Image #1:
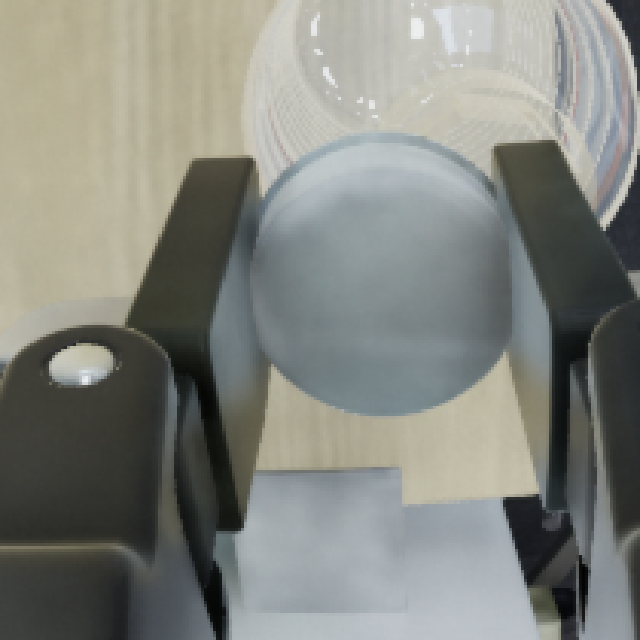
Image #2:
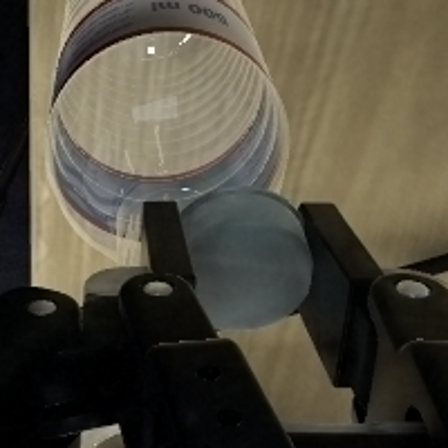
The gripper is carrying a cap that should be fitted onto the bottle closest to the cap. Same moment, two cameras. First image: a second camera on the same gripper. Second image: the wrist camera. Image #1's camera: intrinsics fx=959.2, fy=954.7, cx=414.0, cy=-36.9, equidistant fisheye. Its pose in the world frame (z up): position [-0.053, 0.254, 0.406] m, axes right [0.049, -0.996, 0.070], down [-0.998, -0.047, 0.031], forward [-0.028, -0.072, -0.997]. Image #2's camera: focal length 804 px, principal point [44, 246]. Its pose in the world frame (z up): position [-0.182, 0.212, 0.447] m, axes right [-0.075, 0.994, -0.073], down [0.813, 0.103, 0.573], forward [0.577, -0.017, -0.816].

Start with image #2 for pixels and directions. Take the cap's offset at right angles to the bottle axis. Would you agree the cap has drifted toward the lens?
Yes
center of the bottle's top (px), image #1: [487, 200]
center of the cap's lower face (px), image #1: [382, 259]
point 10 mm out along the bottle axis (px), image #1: [501, 226]
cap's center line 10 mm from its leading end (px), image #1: [384, 294]
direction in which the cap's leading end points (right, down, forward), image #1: [-0.05, -0.05, 1.00]
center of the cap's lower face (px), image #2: [235, 246]
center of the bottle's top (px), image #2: [175, 258]
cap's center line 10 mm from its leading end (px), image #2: [242, 274]
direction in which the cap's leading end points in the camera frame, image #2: [0.05, -0.56, 0.83]
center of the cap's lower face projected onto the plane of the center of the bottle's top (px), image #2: [234, 239]
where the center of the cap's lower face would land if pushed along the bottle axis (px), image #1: [381, 252]

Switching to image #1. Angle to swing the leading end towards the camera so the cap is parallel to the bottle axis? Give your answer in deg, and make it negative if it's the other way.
-1
